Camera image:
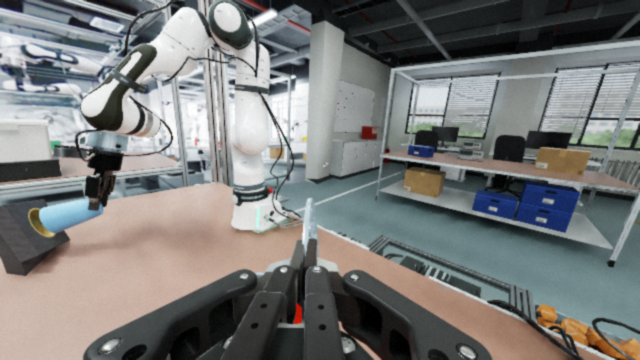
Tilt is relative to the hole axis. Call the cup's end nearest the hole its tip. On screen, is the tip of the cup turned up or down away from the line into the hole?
up
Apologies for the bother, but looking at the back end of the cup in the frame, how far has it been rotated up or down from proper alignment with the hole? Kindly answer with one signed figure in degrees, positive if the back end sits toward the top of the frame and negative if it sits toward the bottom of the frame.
-4°
